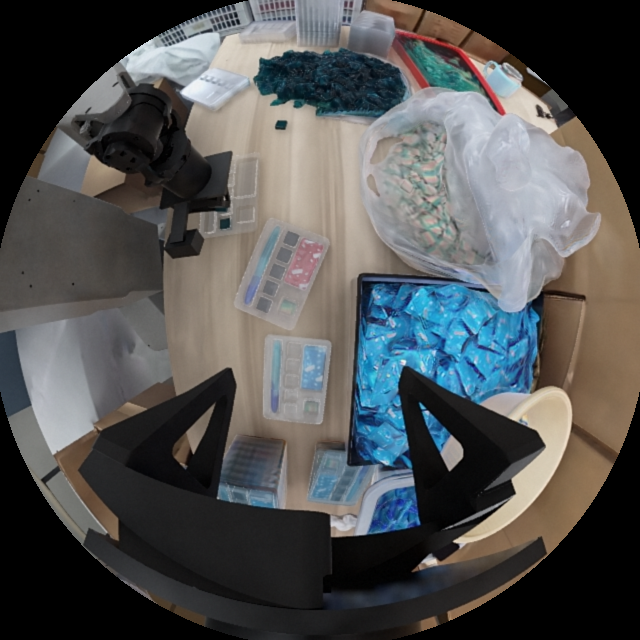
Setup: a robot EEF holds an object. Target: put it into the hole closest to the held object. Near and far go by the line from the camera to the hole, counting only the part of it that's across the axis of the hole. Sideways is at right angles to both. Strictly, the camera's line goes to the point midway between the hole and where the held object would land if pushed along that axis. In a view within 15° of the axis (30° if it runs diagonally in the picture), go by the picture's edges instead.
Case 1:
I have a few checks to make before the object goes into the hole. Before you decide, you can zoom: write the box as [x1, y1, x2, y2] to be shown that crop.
[160, 150, 260, 250]
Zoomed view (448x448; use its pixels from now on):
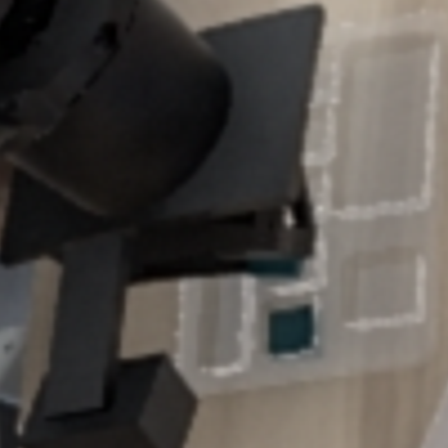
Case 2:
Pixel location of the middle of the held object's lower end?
[283, 256]
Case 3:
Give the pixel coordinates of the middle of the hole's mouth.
[290, 256]
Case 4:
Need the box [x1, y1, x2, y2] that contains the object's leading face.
[254, 231, 313, 283]
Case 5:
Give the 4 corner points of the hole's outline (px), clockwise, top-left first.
[265, 233], [319, 224], [316, 281], [261, 289]
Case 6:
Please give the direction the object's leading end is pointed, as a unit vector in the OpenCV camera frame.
[-0.01, -0.17, 0.98]
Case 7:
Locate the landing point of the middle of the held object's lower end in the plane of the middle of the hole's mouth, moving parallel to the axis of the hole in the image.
[284, 257]
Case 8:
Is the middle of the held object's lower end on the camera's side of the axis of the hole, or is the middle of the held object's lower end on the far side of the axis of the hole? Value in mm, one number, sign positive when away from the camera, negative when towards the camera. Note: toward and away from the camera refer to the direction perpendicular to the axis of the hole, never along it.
2
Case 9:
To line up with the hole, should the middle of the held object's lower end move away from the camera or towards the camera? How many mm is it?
towards, 2 mm
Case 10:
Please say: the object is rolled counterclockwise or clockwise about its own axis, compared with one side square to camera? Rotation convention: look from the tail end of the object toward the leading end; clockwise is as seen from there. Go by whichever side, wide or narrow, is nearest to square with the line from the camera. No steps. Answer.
counterclockwise
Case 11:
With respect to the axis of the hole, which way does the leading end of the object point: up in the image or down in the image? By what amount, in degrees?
Hard to tell from this view: somewhere between 23° up and 16° down. A closer look or another angle would help.
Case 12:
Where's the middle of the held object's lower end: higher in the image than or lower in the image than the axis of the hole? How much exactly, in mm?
lower, 2 mm
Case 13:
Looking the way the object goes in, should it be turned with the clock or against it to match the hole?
Against it
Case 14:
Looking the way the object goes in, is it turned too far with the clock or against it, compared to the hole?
With it
